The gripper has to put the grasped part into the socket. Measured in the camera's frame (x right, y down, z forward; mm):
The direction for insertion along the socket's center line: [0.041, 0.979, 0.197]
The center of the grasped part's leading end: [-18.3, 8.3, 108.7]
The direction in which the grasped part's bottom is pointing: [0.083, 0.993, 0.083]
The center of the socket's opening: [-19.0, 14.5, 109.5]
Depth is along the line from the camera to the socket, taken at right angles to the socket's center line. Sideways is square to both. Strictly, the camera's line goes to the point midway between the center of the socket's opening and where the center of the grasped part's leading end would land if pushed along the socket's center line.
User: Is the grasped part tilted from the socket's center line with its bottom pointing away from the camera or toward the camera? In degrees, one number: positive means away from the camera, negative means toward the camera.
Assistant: -6.9

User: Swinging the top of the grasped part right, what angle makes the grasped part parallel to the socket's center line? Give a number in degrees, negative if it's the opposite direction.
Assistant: 1.2

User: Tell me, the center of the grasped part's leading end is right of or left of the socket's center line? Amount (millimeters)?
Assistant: 1 mm right
